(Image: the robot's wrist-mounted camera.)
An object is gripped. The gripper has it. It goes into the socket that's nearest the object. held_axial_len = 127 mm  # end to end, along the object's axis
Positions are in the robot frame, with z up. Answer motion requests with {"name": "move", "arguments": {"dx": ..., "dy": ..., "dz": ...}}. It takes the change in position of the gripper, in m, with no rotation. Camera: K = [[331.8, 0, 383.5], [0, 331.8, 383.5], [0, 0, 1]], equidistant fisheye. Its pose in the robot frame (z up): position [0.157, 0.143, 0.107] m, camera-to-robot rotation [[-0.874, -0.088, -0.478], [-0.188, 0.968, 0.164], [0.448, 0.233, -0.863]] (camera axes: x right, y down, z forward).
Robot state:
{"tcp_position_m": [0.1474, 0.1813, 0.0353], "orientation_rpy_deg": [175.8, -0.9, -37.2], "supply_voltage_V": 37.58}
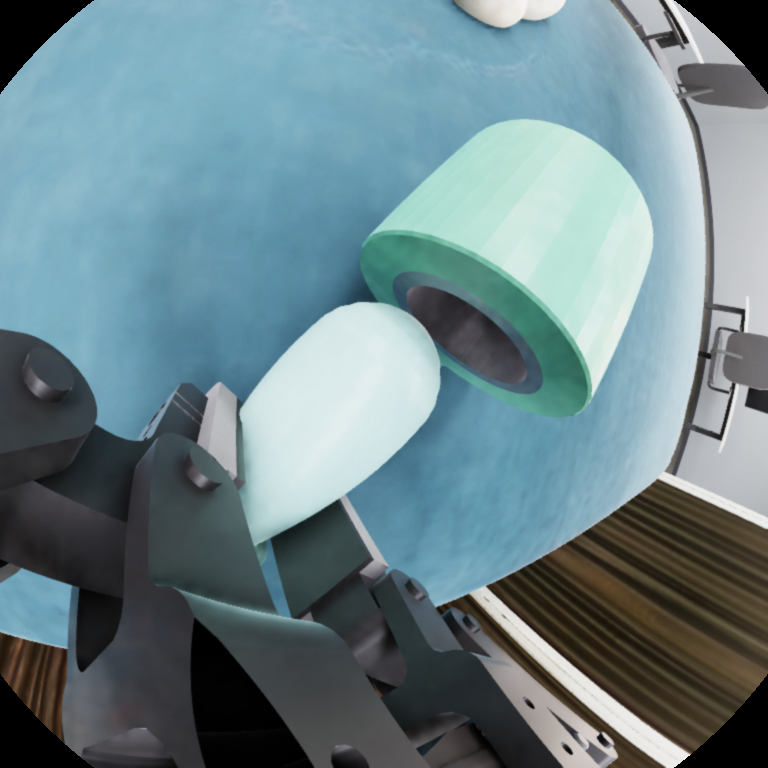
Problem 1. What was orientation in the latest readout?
[175.8, -0.9, -37.2]
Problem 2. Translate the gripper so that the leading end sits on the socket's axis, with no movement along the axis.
{"name": "move", "arguments": {"dx": -0.0077, "dy": 0.0045, "dz": 0.0046}}
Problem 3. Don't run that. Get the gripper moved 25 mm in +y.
{"name": "move", "arguments": {"dx": 0.0000, "dy": 0.0250, "dz": 0.0000}}
